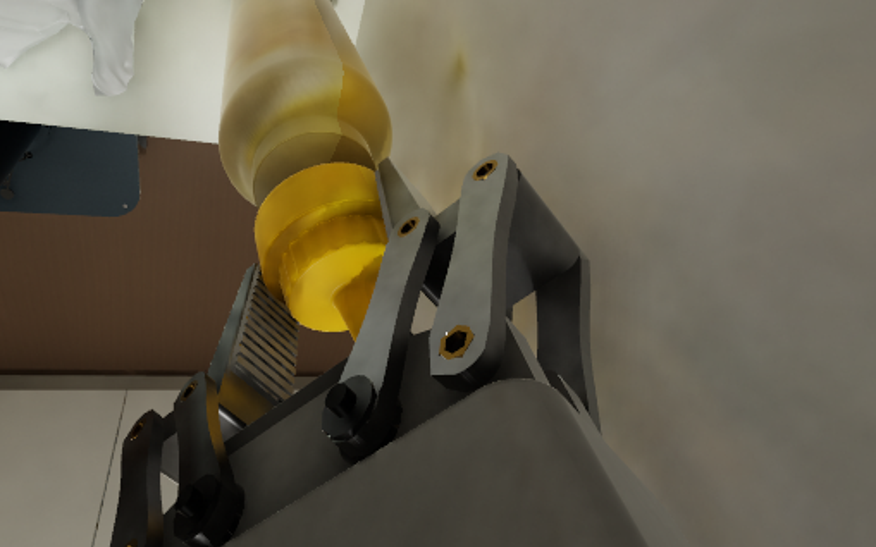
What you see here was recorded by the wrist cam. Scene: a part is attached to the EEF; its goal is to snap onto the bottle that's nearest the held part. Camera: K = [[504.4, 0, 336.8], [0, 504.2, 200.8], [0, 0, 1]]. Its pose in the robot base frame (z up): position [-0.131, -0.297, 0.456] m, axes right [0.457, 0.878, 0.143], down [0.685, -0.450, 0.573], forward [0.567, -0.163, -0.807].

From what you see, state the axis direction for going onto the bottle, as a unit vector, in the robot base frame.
[0.00, 0.00, -1.00]
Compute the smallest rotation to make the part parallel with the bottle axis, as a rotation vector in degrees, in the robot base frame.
[4, -7, 0]
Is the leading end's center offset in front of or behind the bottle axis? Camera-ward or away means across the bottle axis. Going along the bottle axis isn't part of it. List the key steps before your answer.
Leading end at (326, 222), bottle at (316, 188)
Gap along the axis ≈ 17.6 mm
Pushed straight on, it lands at (321, 195)
Its miss has a component of 7.9 px away from the viewer
Scale that way ≈ 2.08 px/mm
Offset = 7.9 / 2.08 = 3.8 mm
So: behind
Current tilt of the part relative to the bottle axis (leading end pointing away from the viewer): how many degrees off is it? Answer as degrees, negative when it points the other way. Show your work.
If it were straight, the part would be seen about 38° from end-on
It's seen about 44° from end-on
Its back end leans 44 - 38 = 6° away from the viewer, so its leading end points toward the viewer
So: -6
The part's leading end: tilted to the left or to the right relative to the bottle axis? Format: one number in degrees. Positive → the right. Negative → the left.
-6
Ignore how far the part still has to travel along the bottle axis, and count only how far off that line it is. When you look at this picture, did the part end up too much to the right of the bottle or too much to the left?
right
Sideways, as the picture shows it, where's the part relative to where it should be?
Too far right
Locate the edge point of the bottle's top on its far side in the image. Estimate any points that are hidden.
(326, 236)
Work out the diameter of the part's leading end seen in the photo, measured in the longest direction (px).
145 px
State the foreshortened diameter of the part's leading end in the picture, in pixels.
106 px
